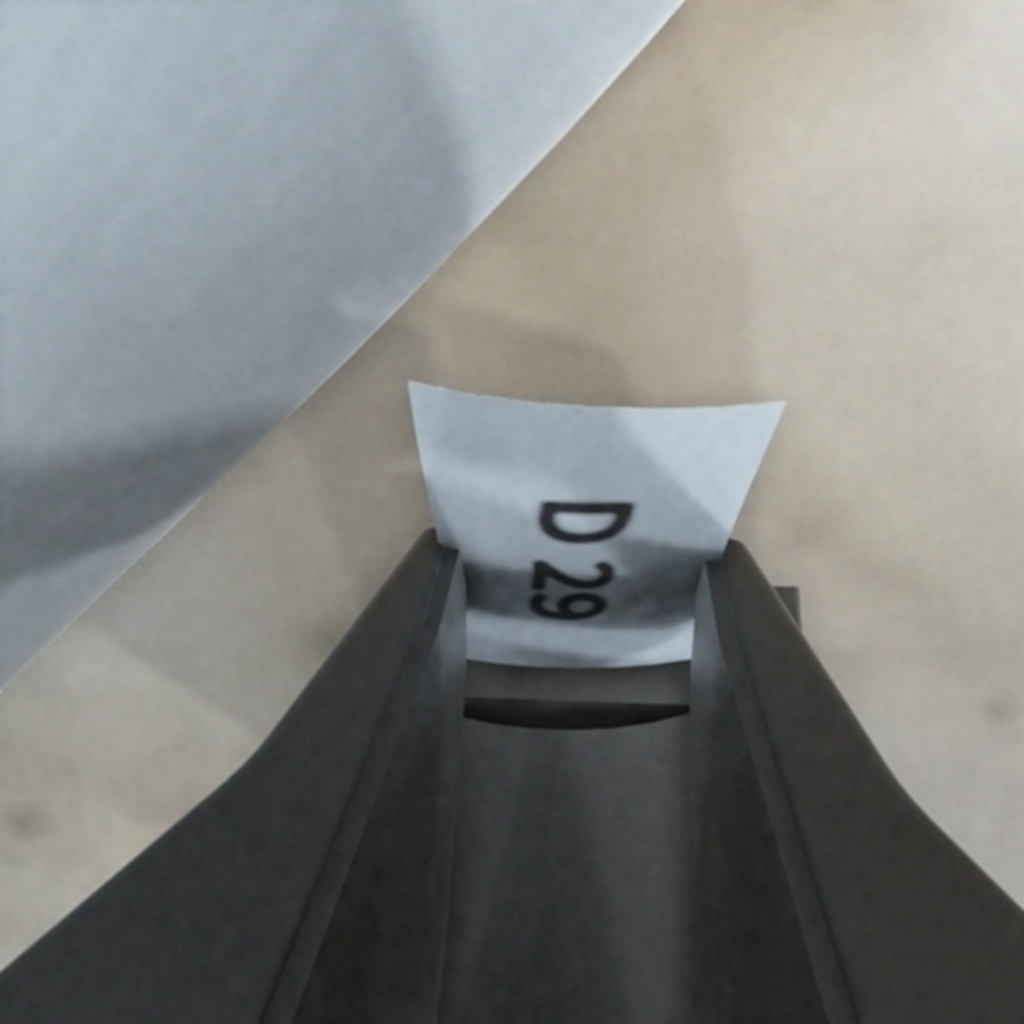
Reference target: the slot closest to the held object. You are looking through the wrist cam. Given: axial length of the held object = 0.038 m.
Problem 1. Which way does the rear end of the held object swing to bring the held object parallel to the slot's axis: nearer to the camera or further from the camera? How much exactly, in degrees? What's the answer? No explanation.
1° further
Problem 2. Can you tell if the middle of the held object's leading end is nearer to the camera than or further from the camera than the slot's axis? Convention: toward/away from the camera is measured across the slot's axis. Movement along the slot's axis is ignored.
Further
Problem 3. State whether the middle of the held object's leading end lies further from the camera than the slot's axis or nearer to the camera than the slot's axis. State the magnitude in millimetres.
3.5 mm further
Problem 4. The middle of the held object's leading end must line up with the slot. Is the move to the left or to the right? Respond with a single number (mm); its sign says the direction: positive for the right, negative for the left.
-0.9
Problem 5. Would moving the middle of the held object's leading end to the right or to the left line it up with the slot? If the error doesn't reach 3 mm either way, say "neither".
neither
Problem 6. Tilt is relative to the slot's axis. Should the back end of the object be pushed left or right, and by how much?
Left, 4°
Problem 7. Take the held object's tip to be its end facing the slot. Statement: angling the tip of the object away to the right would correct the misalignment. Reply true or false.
true
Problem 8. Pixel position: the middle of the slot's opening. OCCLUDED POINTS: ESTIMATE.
[568, 715]
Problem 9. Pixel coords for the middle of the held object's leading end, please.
[573, 664]
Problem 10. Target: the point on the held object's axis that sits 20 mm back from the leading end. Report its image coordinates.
[586, 552]
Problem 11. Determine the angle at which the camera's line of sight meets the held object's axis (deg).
21
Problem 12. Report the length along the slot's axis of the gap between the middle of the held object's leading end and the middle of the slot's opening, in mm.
1.7
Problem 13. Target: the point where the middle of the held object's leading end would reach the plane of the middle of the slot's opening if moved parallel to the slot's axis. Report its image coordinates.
[574, 672]
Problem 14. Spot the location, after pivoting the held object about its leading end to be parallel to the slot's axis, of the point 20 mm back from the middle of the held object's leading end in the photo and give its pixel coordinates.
[562, 548]
